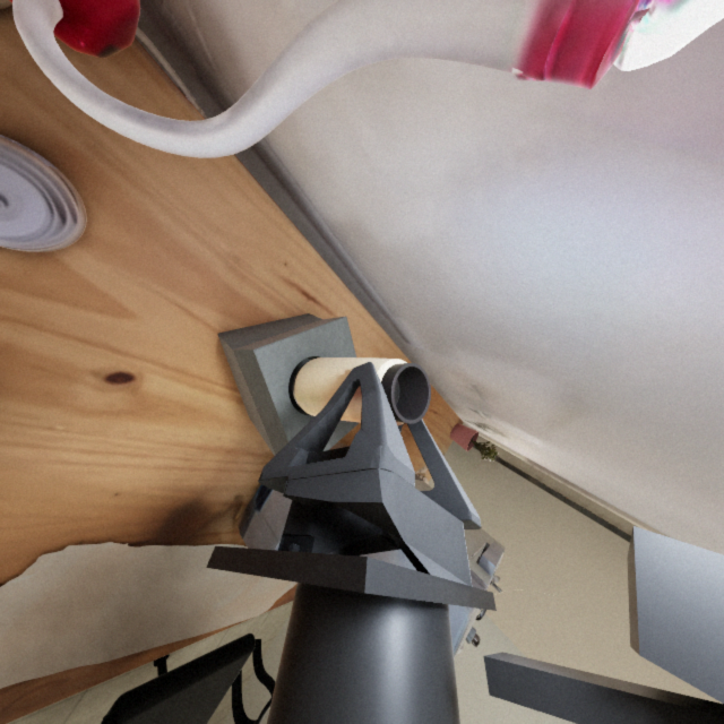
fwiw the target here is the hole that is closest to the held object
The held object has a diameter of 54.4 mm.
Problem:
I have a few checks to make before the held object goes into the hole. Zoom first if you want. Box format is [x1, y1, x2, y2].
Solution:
[250, 260, 480, 490]
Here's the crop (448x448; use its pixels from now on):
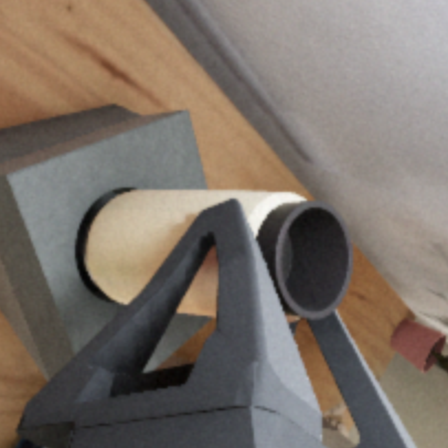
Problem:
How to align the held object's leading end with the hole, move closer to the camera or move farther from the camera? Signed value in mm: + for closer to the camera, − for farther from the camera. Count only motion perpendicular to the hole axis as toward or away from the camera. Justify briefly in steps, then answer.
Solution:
Leading end at [134, 246], hole at [126, 245]
Gap along the axis ≈ 8.5 mm
Pushed straight in, it lands at [123, 245]
Its miss has a component of 2.3 px closer to the camera
Scale that way ≈ 1.59 px/mm
Offset = 2.3 / 1.59 = 1.4 mm
=> -1.4
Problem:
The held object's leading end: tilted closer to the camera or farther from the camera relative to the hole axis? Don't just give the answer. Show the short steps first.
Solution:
If it were straight, the held object would be seen about 39° from end-on
It's seen about 28° from end-on
Its back end leans 39 - 28 = 11° closer to the camera, so its leading end points farther from the camera
=> farther
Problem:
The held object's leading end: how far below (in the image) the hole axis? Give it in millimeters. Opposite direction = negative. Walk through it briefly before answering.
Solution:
Leading end at [134, 246], hole at [126, 245]
Gap along the axis ≈ 8.5 mm
Pushed straight in, it lands at [123, 245]
Its miss has a component of 0.5 px down in the image
Scale that way ≈ 2.01 px/mm
Offset = 0.5 / 2.01 = 0.2 mm
=> +0.2
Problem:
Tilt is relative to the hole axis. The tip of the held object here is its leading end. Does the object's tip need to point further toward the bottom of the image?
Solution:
No
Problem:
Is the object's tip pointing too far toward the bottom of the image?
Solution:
Yes
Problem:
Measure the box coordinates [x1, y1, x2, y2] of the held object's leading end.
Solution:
[83, 193, 179, 301]
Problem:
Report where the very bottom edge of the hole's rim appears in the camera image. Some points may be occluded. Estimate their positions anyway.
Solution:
[116, 303]
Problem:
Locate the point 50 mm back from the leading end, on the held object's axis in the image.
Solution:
[194, 250]
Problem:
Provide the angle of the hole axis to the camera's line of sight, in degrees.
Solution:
38°
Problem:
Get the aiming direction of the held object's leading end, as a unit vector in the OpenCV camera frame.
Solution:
[-0.62, 0.05, 0.78]
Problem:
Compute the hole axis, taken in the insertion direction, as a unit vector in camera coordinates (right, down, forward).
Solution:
[-0.75, -0.03, 0.66]
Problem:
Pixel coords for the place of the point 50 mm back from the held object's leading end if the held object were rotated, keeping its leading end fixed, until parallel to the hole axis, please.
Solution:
[210, 258]
